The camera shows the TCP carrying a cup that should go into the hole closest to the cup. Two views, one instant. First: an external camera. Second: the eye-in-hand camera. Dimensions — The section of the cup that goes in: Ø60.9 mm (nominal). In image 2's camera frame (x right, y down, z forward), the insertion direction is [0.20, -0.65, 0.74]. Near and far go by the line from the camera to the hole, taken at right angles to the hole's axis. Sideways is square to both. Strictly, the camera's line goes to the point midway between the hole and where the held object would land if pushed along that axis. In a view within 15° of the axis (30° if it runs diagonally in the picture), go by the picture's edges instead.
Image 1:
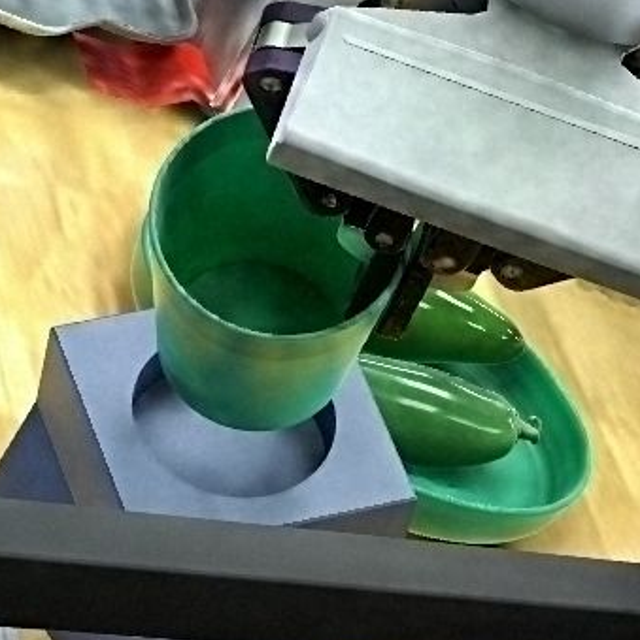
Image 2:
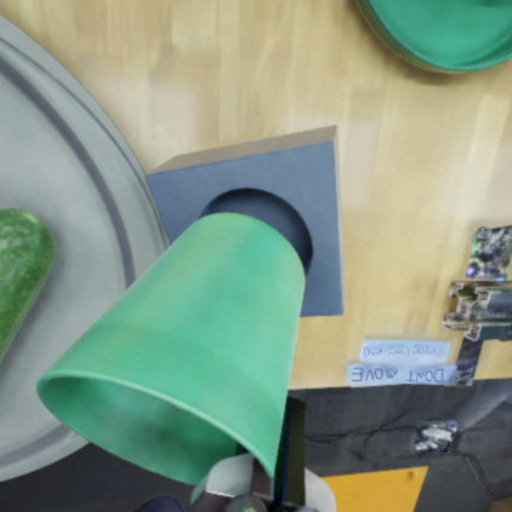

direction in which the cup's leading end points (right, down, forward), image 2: [0.28, -0.76, 0.58]
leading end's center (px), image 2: (242, 270)
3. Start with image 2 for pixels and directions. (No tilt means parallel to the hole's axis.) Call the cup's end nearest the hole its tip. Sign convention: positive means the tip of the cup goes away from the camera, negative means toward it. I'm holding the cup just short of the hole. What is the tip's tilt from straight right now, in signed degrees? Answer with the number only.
-12
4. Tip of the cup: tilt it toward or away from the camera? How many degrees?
Away, 12°
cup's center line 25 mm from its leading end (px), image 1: (261, 309)
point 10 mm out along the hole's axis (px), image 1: (239, 393)
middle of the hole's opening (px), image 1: (234, 412)
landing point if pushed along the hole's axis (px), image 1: (239, 399)
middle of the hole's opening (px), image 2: (252, 251)
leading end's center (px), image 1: (253, 345)
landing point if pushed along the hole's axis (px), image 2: (256, 243)
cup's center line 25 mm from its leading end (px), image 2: (222, 309)
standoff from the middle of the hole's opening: 28.1 mm
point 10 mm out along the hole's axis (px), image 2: (247, 260)
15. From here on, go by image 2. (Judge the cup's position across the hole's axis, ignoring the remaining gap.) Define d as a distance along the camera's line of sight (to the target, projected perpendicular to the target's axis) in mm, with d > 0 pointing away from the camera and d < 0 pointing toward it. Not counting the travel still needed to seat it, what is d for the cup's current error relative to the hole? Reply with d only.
-5.0
